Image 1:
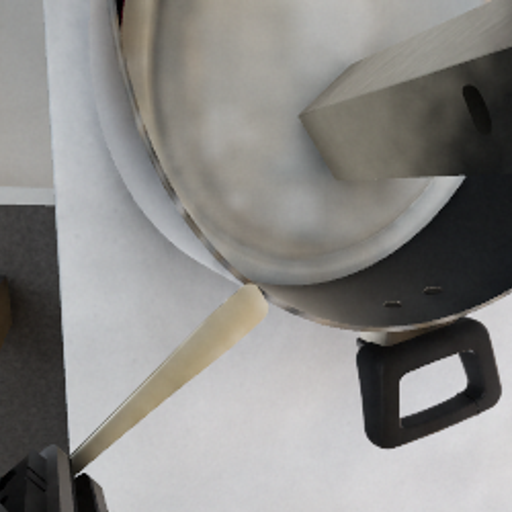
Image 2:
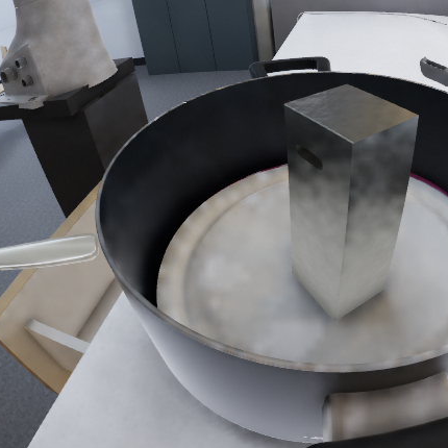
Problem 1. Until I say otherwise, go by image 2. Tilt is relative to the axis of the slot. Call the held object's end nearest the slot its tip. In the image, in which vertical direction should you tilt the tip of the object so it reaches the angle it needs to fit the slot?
Up

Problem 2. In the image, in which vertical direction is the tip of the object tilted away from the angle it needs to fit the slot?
Down

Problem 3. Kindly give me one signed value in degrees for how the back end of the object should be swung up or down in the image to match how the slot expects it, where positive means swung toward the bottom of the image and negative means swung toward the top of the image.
+12°

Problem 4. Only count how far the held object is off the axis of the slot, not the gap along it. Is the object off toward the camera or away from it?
away

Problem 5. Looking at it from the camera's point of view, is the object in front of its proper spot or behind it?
behind

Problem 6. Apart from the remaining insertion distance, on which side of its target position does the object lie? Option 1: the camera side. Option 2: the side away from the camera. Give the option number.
2

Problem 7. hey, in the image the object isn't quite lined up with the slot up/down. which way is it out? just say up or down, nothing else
down

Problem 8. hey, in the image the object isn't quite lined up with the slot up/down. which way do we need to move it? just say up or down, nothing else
up

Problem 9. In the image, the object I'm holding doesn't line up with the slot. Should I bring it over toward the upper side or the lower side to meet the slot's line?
upper
